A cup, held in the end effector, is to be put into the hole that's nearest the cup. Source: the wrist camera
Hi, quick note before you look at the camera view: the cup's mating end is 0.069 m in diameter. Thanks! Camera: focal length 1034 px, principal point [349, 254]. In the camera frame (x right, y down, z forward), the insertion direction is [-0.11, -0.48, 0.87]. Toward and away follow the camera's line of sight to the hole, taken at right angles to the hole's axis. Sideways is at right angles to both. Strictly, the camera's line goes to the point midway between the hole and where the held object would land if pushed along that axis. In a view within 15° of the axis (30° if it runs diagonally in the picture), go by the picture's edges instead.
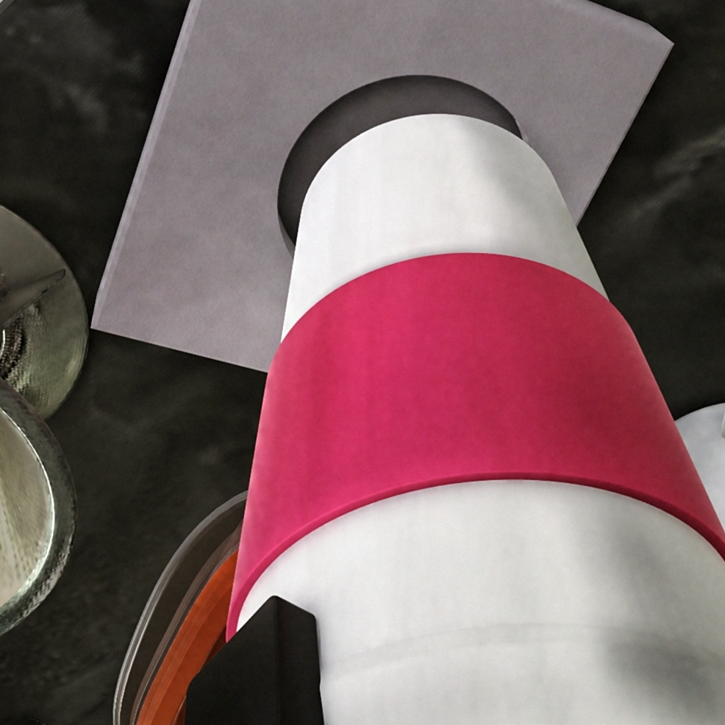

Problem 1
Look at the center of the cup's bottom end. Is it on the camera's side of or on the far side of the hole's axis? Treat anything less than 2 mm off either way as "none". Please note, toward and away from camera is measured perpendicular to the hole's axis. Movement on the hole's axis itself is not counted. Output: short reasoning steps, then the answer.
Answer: Leading end at [430, 225], hole at [409, 201]
Gap along the axis ≈ 24.8 mm
Pushed straight in, it lands at [414, 185]
Its miss has a component of 13.4 px towards the camera
Scale that way ≈ 3.16 px/mm
Offset = 13.4 / 3.16 = 4.2 mm
=> camera's side

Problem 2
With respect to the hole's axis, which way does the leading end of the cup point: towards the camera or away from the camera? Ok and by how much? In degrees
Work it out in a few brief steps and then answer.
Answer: If it were straight, the cup would be seen about 29° from end-on
It's seen about 36° from end-on
Its tail end leans 36 - 29 = 7° away from the camera, so its leading end points towards the camera
=> 7° towards

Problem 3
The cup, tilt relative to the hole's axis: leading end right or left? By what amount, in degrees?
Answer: 8° right

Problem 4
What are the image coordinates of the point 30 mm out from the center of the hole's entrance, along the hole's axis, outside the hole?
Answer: [428, 251]

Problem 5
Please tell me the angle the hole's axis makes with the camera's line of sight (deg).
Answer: 28

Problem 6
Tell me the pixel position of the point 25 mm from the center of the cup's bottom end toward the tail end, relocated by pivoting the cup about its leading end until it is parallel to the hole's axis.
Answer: [449, 272]
